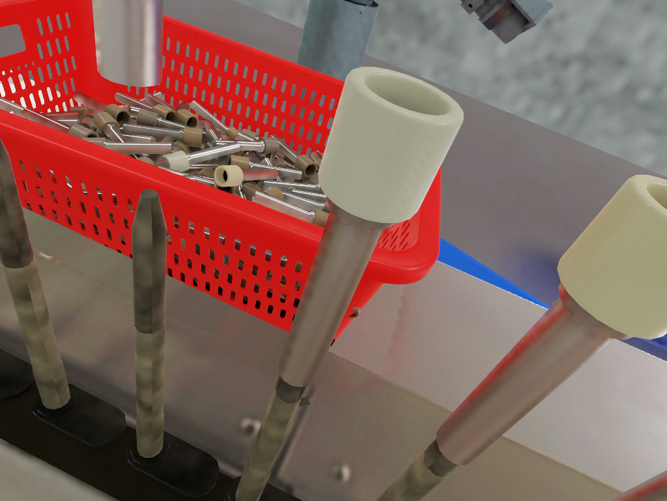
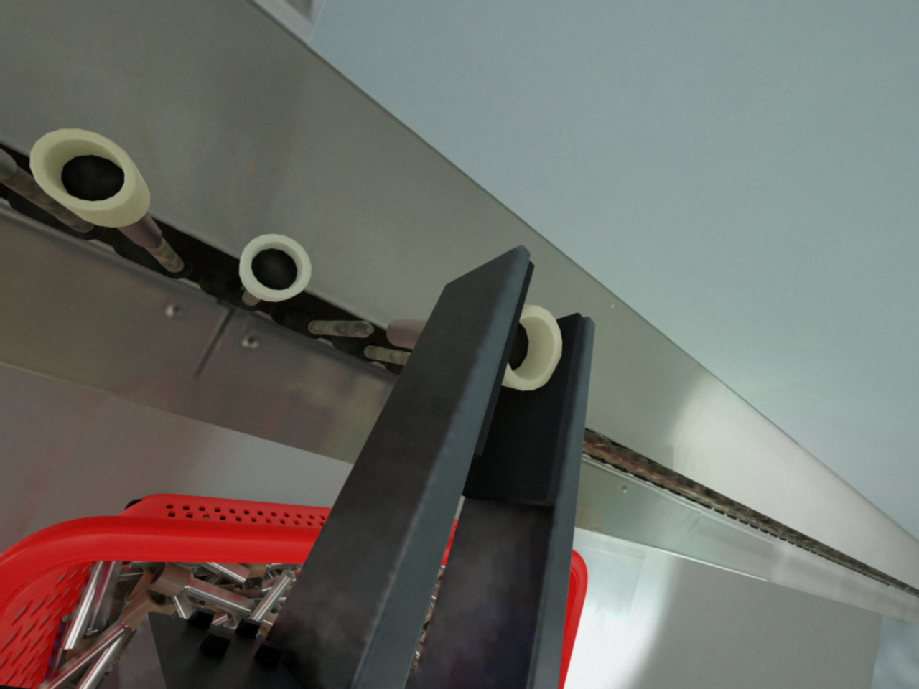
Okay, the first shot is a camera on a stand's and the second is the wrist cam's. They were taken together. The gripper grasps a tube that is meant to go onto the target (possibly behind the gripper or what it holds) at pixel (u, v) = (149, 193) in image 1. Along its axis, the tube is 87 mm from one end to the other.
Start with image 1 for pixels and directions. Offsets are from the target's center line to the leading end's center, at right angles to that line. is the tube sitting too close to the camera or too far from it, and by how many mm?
too far from the camera, 1.7 mm
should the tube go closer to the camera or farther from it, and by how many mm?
closer to the camera, 1.7 mm
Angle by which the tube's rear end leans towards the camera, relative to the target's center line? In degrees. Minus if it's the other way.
-1
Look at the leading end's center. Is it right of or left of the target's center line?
Left
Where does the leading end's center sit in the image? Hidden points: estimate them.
(131, 74)
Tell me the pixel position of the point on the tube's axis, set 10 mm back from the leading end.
(129, 22)
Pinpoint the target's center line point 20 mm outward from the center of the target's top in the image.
(148, 120)
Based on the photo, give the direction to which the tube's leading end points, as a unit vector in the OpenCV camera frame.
[-0.27, 0.75, 0.61]
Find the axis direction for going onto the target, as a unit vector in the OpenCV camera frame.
[-0.27, 0.73, 0.63]
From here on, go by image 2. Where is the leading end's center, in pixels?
(399, 332)
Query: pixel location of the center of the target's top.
(370, 329)
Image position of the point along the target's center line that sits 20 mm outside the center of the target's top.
(384, 330)
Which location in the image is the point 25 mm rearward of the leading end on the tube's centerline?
(424, 335)
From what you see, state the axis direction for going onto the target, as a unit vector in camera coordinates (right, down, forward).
[-0.51, -0.05, 0.86]
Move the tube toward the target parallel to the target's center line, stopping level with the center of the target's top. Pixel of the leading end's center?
(377, 331)
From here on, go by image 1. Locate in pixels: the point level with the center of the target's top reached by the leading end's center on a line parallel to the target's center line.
(134, 188)
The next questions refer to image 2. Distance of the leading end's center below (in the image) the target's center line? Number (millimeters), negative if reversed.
+0.8
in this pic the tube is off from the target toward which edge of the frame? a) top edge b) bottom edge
b
